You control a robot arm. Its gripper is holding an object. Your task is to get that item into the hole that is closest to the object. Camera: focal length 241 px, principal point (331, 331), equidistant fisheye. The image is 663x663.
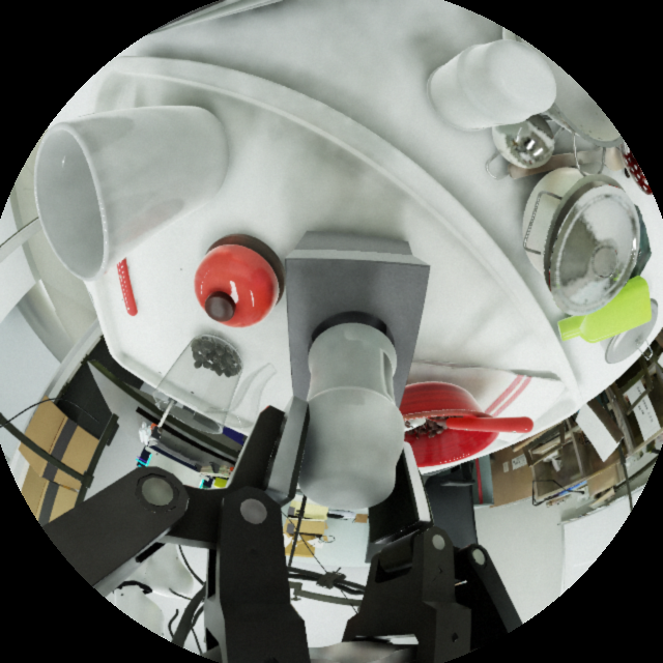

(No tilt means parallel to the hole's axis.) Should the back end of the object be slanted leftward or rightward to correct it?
It should be slanted rightward.
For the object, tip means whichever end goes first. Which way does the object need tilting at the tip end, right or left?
Left
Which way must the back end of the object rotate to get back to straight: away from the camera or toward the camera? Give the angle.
Away from the camera, 2°
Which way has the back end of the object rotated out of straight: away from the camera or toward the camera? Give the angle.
Toward the camera, 2°
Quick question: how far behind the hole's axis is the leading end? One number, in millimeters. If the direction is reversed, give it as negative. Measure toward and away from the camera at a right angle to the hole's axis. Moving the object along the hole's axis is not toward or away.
2
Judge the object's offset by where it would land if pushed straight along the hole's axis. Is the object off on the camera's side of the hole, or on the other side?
the other side
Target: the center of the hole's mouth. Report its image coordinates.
(351, 351)
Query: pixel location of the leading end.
(352, 362)
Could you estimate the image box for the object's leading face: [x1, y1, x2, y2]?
[309, 322, 396, 395]
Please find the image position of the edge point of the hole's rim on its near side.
(346, 311)
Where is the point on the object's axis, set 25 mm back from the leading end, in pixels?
(351, 394)
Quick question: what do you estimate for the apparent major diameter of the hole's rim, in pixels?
87
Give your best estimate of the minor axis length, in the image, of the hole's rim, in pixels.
73
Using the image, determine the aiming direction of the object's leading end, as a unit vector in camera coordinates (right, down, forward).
[0.09, -0.44, 0.89]
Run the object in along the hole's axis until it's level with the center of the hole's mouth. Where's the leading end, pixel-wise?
(351, 355)
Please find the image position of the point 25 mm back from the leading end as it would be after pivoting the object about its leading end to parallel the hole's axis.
(356, 396)
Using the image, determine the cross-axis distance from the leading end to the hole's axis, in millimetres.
2
